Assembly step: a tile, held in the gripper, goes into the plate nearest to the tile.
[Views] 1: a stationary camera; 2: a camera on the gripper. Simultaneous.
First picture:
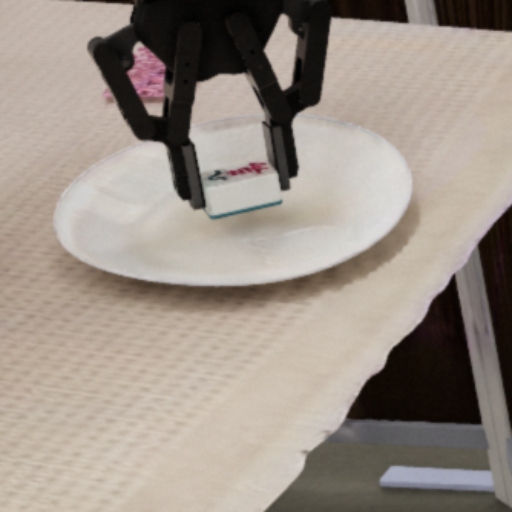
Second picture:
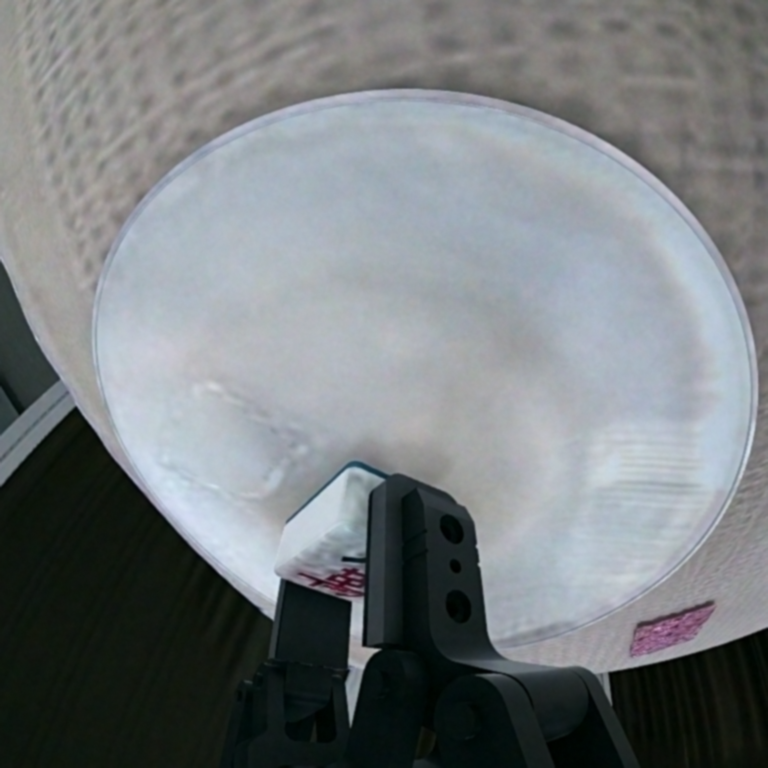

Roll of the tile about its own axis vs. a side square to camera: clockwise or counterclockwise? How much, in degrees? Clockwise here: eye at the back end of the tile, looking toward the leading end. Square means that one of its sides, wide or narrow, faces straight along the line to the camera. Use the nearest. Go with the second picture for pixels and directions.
Clockwise, 29°

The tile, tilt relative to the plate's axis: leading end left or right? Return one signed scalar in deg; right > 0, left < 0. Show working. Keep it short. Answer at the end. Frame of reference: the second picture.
Leading end at (364, 515)
10 mm back along its center line: (361, 545)
If it were straight, that would be at (356, 544)
The difference has a component of 4.7 px right
At about 3.72 px/mm, that's 4.7 / 3.72 = 1.3 mm
Its back end leans asin(1.3 / 10) = 7° that way, so its leading end points left
Answer: -7

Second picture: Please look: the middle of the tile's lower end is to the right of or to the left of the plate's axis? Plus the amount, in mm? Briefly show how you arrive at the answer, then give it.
Leading end at (364, 515), plate at (373, 499)
Gap along the axis ≈ 5.3 mm
Pushed straight in, it lands at (368, 501)
Its miss has a component of 4.7 px left
Scale that way ≈ 3.42 px/mm
Offset = 4.7 / 3.42 = 1.4 mm
Answer: Left, 1.4 mm

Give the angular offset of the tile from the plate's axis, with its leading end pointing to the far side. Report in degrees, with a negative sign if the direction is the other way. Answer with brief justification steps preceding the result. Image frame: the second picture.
If it were straight, the tile would be seen about 57° from end-on
It's seen about 59° from end-on
Its back end leans 59 - 57 = 2° to the far side, so its leading end points to the near side
Answer: -2

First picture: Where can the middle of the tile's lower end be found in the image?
(241, 204)

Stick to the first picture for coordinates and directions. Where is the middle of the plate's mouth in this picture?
(238, 213)

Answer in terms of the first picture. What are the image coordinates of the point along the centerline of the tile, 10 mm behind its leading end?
(238, 187)

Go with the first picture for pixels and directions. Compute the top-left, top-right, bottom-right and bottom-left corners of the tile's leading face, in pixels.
(198, 205), (271, 188), (284, 204), (210, 220)

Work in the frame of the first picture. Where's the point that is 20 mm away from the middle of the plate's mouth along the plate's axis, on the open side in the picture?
(234, 180)

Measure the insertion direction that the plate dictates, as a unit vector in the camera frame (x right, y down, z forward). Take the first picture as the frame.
[0.08, 0.89, 0.44]

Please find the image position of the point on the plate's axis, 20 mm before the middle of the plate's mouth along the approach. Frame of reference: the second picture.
(358, 558)

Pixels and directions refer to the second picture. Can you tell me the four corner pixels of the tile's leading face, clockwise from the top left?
(283, 521), (354, 454), (458, 504), (371, 556)

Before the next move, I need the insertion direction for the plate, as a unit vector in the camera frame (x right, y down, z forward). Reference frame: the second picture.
[0.19, -0.57, 0.80]

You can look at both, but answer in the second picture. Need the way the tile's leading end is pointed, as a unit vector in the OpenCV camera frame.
[0.07, -0.62, 0.78]

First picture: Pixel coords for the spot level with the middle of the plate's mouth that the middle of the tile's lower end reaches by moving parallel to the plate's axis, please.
(242, 213)

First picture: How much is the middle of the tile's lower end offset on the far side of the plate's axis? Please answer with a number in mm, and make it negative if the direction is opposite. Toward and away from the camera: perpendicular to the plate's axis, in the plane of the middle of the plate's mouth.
-0.4
